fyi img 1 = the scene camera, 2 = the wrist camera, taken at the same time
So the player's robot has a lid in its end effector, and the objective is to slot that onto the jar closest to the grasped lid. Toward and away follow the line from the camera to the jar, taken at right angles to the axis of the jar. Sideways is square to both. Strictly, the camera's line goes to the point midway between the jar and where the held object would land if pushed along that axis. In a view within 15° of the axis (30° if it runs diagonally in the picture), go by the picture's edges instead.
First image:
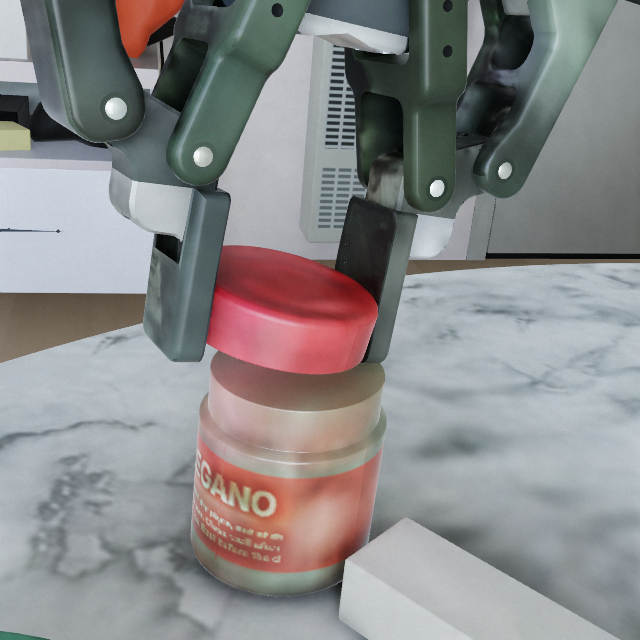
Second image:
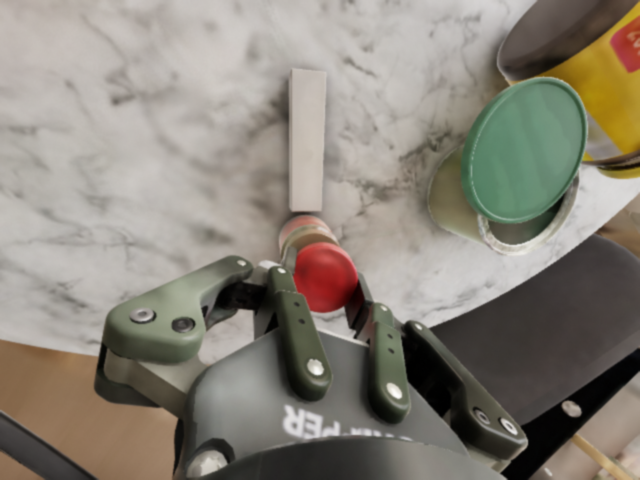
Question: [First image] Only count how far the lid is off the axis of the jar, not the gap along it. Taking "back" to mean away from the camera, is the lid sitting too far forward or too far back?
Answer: too far back
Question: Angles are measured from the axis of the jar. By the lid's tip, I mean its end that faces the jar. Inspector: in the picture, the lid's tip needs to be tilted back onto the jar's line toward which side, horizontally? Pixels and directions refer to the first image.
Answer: Right
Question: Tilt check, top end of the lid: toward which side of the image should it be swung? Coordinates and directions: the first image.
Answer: Left
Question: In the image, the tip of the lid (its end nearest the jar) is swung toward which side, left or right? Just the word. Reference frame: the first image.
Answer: left
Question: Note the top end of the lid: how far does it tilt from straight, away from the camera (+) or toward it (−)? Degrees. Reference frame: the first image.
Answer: 2°
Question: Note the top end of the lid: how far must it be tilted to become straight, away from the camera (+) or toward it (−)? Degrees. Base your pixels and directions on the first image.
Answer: -2°
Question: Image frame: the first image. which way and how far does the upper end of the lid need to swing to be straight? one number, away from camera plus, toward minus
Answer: -2°
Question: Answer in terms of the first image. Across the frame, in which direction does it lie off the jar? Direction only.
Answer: left
